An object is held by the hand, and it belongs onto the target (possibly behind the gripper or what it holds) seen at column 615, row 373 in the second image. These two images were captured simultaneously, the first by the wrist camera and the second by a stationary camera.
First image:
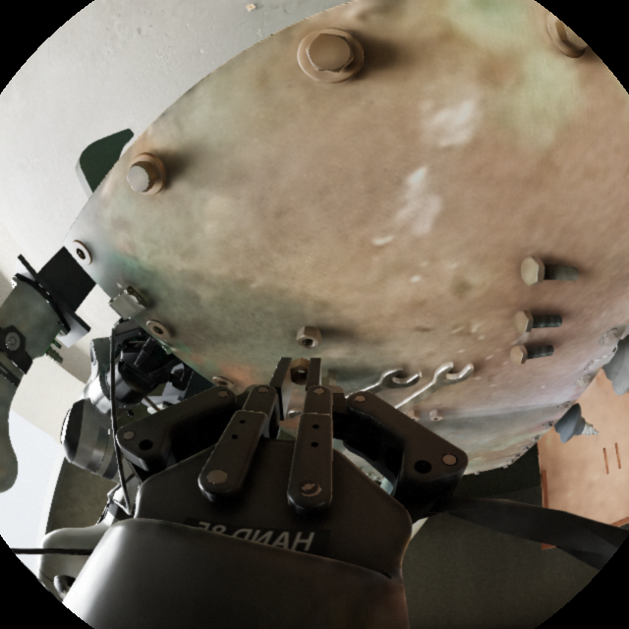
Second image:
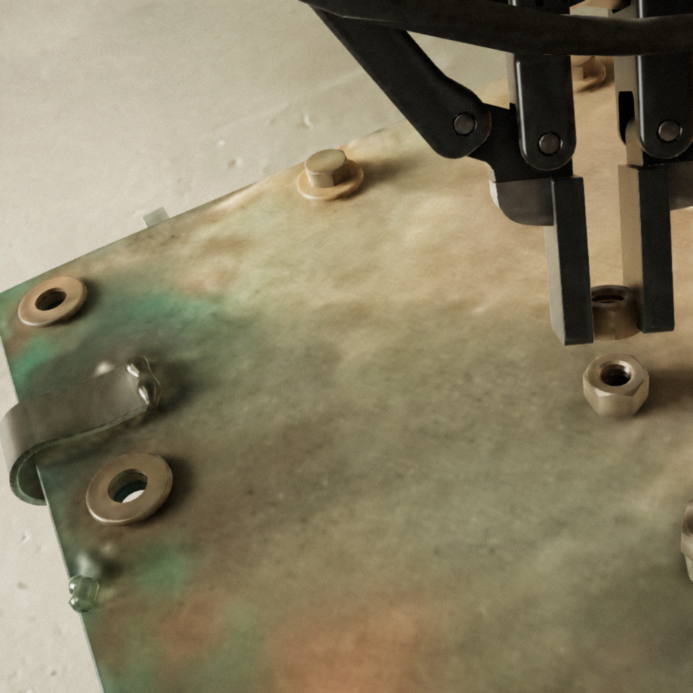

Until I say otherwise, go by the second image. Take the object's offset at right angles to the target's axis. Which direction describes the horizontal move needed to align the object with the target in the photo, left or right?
Right
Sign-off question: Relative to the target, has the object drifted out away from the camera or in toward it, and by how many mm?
In toward the camera, 2 mm
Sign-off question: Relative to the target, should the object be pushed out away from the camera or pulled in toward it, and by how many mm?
Out away from the camera, 2 mm
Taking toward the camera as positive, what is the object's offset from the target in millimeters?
2 mm
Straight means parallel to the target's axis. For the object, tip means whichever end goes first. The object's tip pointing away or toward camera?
toward
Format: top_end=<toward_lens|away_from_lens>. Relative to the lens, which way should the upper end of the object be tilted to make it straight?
top_end=toward_lens
